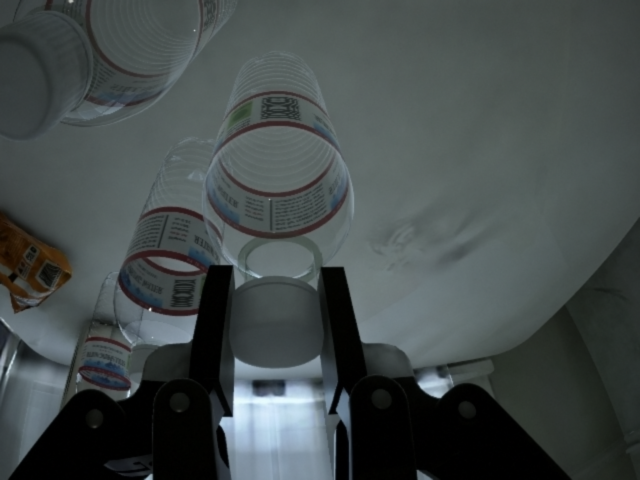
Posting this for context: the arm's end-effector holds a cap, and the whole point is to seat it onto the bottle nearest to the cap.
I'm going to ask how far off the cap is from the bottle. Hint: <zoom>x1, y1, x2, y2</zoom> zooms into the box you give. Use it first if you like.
<zoom>190, 140, 420, 370</zoom>
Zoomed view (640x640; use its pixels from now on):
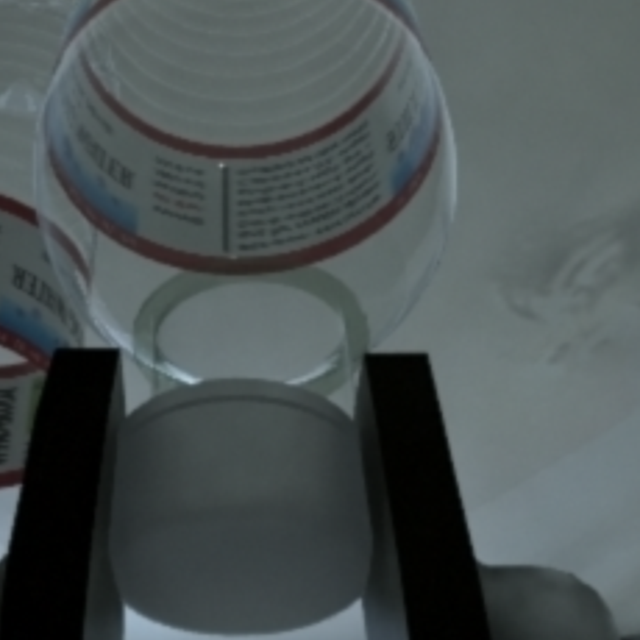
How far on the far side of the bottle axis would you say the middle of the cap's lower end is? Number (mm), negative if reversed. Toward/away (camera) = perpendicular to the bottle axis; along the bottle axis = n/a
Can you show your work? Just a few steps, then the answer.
Leading end at (237, 465), bottle at (251, 349)
Gap along the axis ≈ 19.0 mm
Pushed straight on, it lands at (232, 334)
Its miss has a component of 15.1 px closer to the camera
Scale that way ≈ 5.27 px/mm
Offset = 15.1 / 5.27 = 2.9 mm
=> -2.9
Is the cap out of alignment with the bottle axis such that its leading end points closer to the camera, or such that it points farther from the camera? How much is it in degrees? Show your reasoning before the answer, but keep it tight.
If it were straight, the cap would be seen about 57° from end-on
It's seen about 52° from end-on
Its tail end leans 57 - 52 = 5° closer to the camera, so its leading end points farther from the camera
=> Farther, 5°
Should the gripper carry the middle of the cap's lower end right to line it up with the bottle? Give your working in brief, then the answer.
Leading end at (237, 465), bottle at (251, 349)
Gap along the axis ≈ 19.0 mm
Pushed straight on, it lands at (232, 334)
Its miss has a component of 18.0 px left
Scale that way ≈ 8.09 px/mm
Offset = 18.0 / 8.09 = 2.2 mm
=> Yes
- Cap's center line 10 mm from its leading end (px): (240, 542)
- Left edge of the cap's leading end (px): (109, 468)
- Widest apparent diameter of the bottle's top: 237 px
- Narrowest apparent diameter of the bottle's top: 154 px
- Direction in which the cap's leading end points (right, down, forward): [-0.11, -0.65, 0.75]
